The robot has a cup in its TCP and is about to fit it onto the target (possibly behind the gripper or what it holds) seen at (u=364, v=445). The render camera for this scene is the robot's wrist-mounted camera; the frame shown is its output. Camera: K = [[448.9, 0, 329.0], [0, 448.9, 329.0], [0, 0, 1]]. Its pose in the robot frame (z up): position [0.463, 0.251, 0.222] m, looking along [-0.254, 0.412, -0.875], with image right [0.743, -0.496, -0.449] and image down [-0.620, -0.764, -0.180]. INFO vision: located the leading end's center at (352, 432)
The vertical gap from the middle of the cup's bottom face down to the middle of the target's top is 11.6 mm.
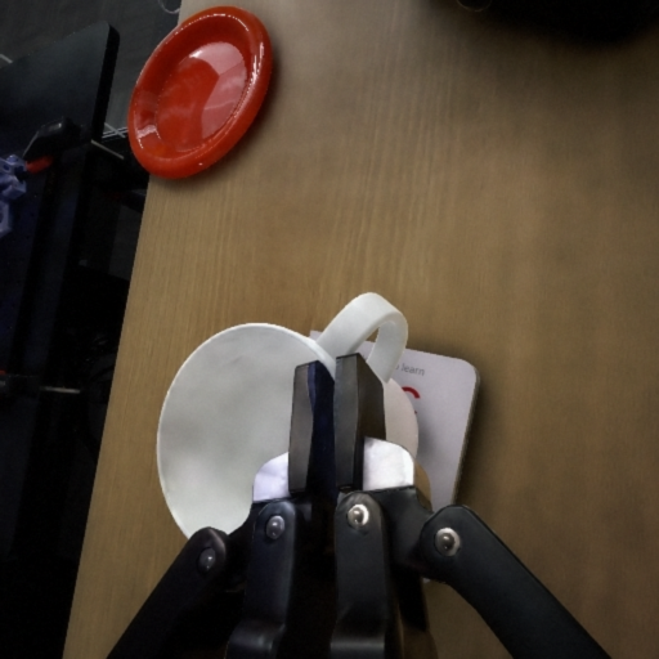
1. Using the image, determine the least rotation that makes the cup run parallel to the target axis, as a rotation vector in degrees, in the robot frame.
[-1, -1, 0]

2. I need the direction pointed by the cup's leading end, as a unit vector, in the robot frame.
[-0.01, 0.02, -1.00]

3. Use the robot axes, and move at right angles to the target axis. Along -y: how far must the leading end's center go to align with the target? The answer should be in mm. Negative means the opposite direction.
5.6

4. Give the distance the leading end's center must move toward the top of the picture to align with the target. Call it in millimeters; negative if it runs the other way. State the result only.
-6.2

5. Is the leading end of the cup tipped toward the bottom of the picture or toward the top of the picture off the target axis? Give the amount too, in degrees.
up, 1 deg

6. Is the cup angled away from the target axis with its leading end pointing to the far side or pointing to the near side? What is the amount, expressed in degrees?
far side, 1 deg

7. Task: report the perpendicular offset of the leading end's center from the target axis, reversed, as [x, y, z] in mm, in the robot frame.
[-2.7, -5.6, 0.0]

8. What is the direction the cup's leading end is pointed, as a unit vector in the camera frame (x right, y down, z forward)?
[0.43, 0.17, 0.89]

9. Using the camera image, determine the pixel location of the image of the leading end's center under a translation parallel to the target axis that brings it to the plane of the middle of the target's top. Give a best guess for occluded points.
(362, 431)
